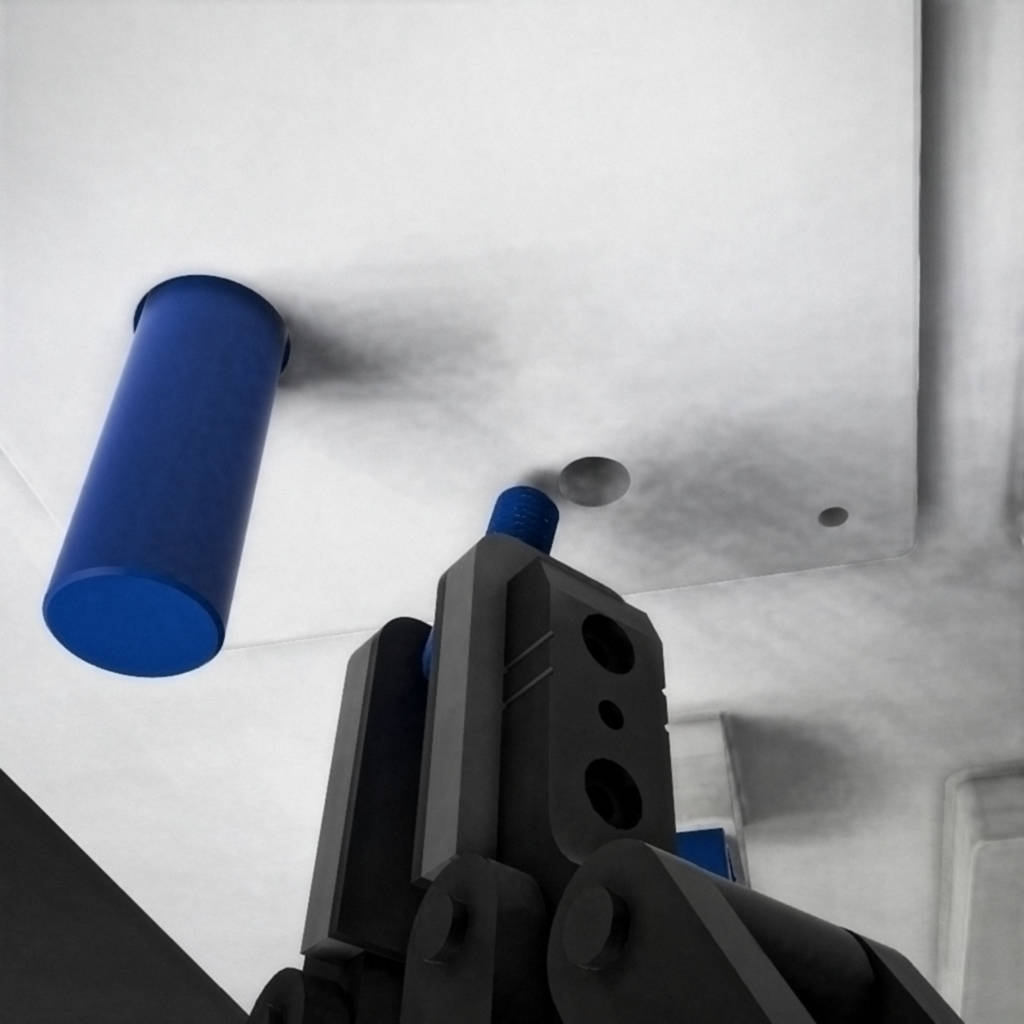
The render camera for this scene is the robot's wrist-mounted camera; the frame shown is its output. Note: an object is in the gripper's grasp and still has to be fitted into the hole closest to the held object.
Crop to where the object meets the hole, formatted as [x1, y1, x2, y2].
[330, 310, 710, 690]
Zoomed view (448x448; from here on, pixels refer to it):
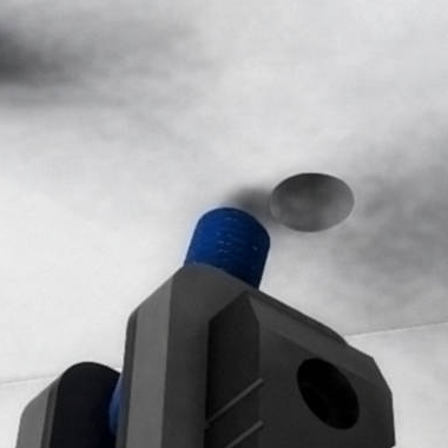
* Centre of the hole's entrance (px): (311, 203)
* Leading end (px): (233, 236)
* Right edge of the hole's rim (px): (353, 202)
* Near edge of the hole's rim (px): (311, 173)
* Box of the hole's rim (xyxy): [270, 174, 353, 231]
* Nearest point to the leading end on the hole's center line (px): (313, 236)
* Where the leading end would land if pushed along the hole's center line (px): (233, 203)

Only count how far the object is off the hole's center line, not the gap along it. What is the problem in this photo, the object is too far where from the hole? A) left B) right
A

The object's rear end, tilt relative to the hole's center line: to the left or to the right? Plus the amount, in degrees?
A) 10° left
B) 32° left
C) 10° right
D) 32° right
A

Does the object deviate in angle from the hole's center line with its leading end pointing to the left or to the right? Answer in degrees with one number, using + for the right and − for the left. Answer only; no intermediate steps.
10

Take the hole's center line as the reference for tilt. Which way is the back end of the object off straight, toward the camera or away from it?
Toward the camera, by 8°.
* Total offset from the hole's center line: 8.4 mm
